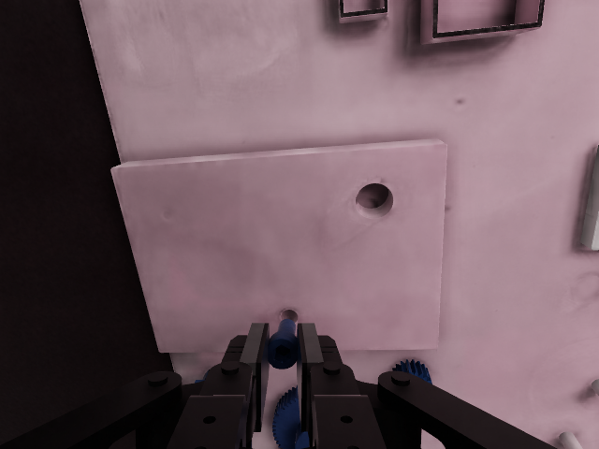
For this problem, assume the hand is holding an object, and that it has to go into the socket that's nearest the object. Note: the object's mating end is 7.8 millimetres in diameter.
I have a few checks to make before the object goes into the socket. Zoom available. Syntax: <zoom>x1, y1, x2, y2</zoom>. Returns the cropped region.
<zoom>210, 220, 380, 390</zoom>
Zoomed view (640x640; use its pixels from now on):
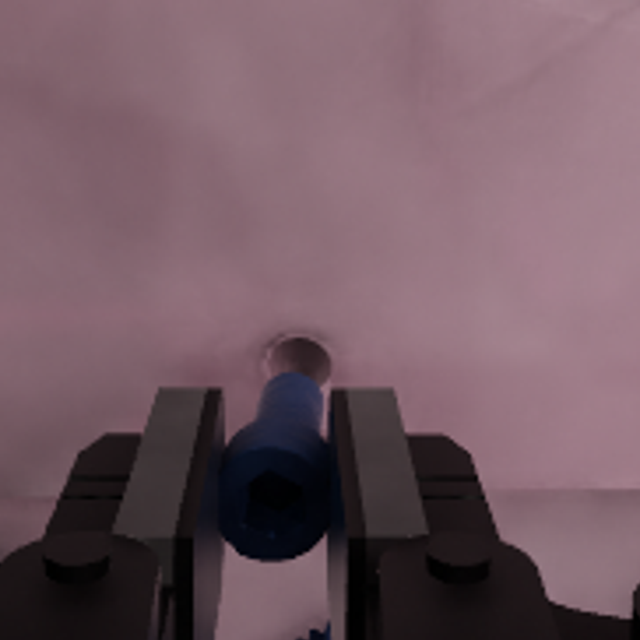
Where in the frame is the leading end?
(292, 402)
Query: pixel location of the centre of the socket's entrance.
(299, 365)
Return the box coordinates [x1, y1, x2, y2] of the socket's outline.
[269, 339, 330, 392]
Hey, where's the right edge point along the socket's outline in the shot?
(330, 372)
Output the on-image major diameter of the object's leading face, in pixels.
66
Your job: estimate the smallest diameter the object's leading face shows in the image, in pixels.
62
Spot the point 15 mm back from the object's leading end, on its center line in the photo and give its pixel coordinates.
(281, 455)
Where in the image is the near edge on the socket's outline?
(304, 339)
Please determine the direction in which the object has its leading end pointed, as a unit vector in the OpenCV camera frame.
[0.05, -0.12, 0.99]
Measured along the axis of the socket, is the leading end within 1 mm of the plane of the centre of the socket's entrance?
no
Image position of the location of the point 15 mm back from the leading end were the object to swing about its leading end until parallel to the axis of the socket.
(275, 485)
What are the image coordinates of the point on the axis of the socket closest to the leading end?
(279, 470)
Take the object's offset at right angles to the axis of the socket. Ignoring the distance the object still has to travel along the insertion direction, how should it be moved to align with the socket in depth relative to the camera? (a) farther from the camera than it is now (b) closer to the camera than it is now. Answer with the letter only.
a
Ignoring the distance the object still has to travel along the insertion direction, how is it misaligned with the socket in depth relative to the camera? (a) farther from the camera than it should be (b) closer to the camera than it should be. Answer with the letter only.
b
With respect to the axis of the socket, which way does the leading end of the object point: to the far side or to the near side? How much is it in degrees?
14.2° to the far side
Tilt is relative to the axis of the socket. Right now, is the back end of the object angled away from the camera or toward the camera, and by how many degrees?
Toward the camera, 14.2 degrees
